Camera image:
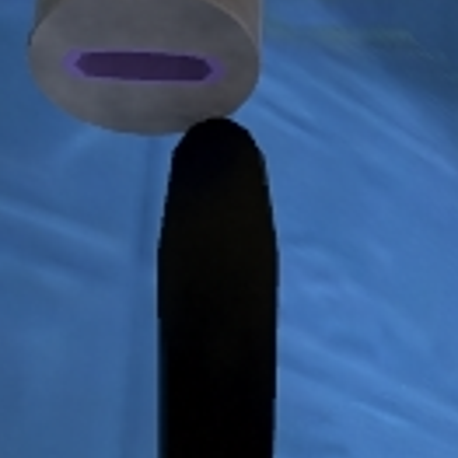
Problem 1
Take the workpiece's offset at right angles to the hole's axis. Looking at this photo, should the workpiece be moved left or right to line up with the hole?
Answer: It should be moved left.
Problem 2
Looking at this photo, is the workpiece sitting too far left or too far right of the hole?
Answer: It's sitting too far right.
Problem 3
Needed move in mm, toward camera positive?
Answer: 9 mm
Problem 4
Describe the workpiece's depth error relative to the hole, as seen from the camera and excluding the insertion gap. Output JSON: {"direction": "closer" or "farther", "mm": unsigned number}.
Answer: {"direction": "farther", "mm": 9}
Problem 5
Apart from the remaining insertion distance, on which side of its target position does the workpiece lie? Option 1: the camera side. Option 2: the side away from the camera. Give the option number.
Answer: 2
